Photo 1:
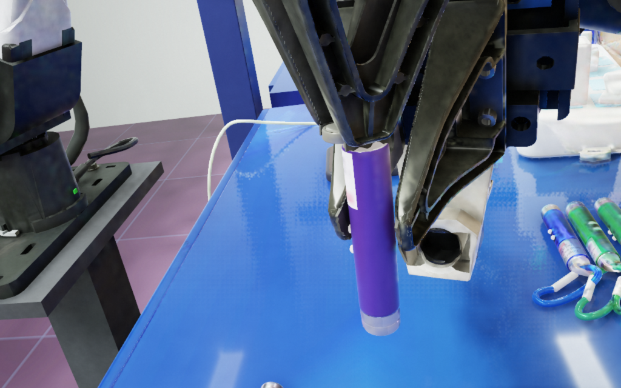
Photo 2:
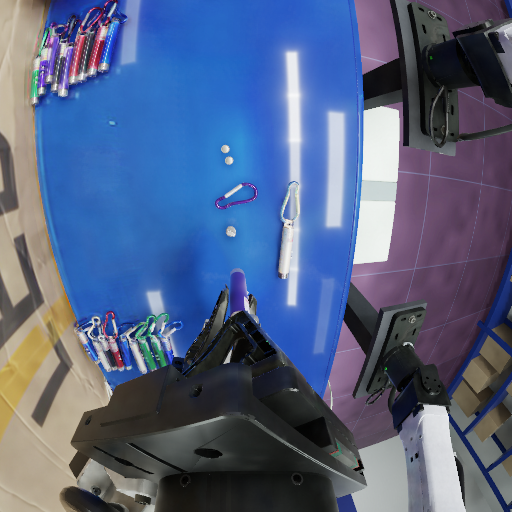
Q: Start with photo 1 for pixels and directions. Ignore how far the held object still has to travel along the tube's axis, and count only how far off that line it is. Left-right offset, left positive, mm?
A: 6.9 mm
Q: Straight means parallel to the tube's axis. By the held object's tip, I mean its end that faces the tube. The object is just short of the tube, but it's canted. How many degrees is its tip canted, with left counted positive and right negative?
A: +5°
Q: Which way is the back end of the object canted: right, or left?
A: It's canted right.
